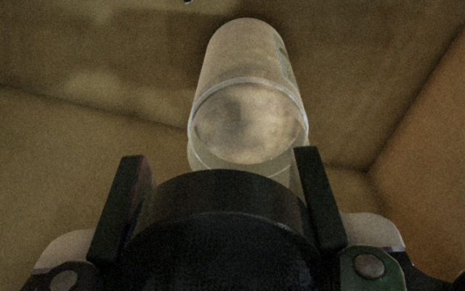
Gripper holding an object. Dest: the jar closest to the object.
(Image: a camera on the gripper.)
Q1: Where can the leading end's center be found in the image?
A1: (222, 236)
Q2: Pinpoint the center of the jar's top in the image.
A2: (248, 155)
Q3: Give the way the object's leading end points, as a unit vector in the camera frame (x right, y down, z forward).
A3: [0.01, -0.59, 0.81]
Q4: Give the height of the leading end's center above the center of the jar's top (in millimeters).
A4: 31 mm
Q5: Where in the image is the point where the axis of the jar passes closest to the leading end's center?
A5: (251, 232)
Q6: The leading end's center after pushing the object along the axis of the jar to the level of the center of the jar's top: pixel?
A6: (225, 159)
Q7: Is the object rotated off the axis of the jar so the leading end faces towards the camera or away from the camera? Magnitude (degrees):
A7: towards, 1°
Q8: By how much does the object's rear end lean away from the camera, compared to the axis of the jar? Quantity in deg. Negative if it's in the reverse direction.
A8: 1
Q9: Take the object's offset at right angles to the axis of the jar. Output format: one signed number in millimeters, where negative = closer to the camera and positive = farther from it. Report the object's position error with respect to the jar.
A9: 2
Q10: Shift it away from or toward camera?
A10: Toward
